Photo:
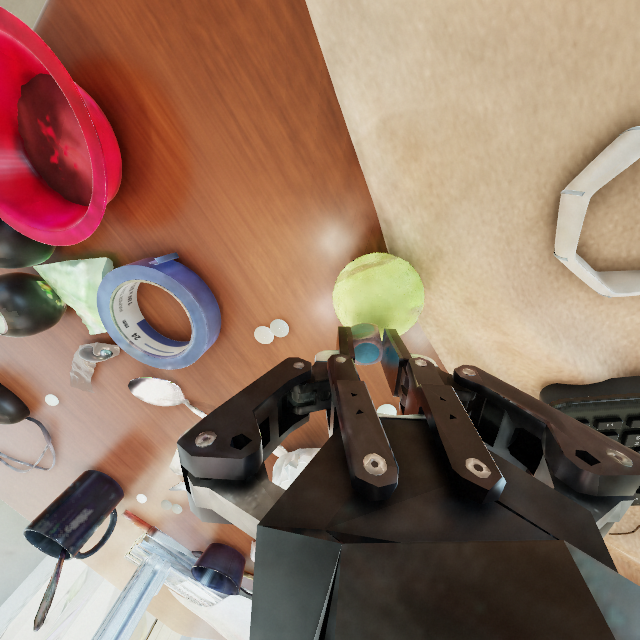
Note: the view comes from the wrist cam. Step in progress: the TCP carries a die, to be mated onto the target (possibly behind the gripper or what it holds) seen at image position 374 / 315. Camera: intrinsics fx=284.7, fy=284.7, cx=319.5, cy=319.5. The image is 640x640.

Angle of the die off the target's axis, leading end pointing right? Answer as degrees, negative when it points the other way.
-11
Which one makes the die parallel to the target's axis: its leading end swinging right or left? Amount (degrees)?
11° right
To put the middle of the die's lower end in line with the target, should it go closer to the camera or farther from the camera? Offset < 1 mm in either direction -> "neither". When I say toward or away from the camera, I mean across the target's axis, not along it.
Closer
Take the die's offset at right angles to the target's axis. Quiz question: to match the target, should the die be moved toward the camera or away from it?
Toward it
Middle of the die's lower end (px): (363, 335)
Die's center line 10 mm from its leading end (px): (364, 342)
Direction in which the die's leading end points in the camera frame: [0.03, -0.41, 0.91]
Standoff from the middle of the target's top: 5.6 mm
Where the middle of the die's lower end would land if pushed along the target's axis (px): (363, 331)
